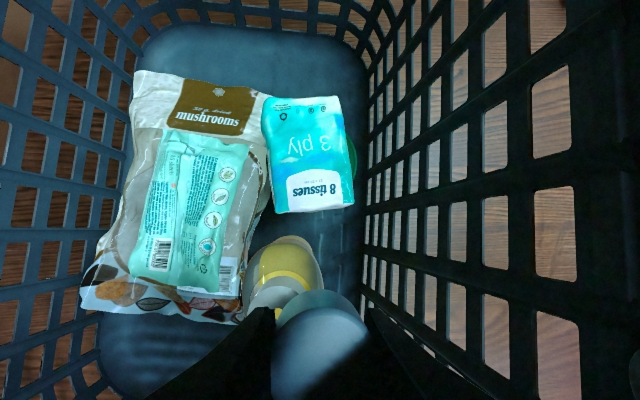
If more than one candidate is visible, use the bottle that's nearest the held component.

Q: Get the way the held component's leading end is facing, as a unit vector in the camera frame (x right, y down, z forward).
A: [-0.05, 0.12, 0.99]
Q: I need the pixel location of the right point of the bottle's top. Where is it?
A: (308, 319)
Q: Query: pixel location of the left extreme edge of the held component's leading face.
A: (274, 333)
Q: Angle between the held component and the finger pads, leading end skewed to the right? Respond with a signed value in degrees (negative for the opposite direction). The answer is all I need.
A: -1
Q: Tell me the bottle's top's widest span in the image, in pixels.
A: 65 px
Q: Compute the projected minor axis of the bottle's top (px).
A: 61 px
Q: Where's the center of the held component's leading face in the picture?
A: (319, 334)
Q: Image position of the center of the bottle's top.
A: (277, 317)
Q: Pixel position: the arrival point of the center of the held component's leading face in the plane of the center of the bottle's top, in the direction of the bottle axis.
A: (316, 318)
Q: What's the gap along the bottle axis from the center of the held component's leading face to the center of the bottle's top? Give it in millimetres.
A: 18.9 mm
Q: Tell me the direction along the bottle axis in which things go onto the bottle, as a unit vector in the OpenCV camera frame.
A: [-0.06, 0.10, 0.99]
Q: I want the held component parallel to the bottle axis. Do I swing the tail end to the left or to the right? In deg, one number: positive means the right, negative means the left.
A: 1
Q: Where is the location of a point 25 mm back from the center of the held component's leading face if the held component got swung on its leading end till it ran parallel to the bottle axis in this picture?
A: (324, 368)
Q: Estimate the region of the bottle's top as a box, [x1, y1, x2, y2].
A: [246, 286, 308, 350]
